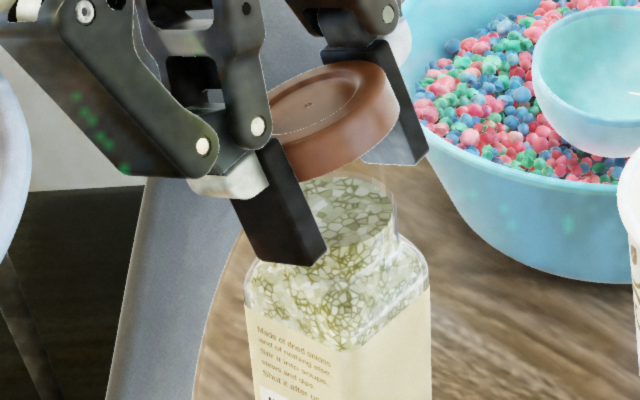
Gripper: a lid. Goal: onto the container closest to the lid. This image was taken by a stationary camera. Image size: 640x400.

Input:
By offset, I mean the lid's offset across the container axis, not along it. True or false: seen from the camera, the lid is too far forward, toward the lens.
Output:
True
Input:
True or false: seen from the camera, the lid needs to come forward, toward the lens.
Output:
False
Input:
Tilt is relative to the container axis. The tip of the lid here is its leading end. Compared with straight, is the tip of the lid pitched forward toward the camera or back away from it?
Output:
The tip is pitched forward toward the camera.
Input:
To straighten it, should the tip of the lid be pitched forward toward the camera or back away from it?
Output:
The tip should be pitched back away from the camera.
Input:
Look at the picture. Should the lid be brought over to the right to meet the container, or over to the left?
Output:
right
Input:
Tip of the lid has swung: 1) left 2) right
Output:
2
